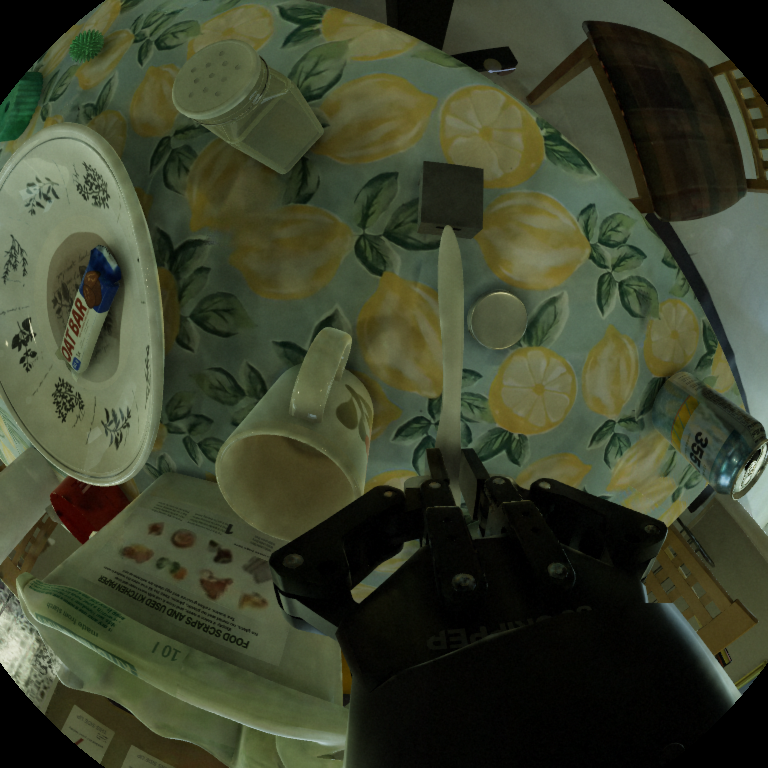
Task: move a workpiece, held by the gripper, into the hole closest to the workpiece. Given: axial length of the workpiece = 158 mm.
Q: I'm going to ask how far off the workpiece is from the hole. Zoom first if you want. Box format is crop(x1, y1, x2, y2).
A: crop(400, 190, 520, 310)
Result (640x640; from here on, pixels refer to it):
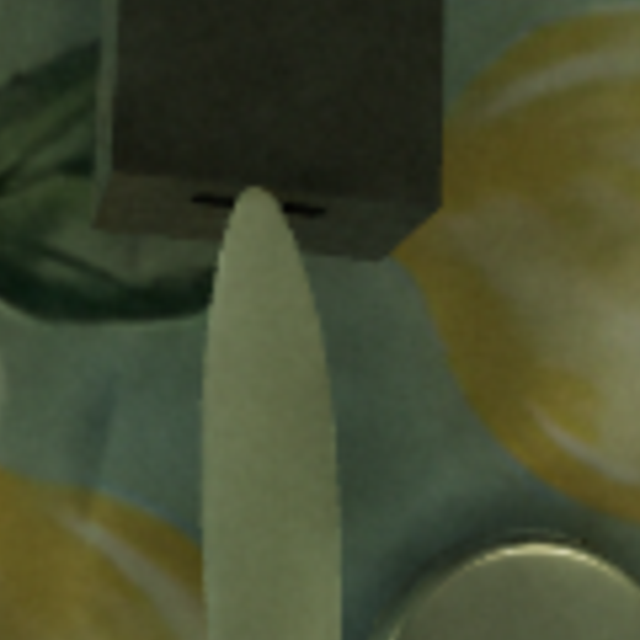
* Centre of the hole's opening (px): x=258, y=205
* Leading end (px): x=254, y=187
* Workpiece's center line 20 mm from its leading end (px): x=266, y=399
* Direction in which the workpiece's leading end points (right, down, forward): [-0.04, -0.98, -0.19]
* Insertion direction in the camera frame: [0.06, -0.97, -0.21]
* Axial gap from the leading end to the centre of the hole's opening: 1.1 mm
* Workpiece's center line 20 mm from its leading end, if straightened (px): x=243, y=399
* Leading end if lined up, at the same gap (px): x=258, y=216
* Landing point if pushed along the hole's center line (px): x=255, y=176

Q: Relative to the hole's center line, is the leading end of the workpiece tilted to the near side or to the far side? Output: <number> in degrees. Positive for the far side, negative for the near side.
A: 0.3

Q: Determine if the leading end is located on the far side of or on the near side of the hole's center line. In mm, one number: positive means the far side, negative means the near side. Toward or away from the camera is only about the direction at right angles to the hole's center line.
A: -9.8

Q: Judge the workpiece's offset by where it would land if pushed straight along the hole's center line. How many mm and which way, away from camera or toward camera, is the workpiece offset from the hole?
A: 9.8 mm toward the camera.

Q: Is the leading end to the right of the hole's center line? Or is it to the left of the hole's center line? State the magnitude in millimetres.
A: 0.4 mm left

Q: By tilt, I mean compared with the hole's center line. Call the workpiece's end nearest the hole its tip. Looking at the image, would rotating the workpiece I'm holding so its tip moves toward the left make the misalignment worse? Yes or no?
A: Yes
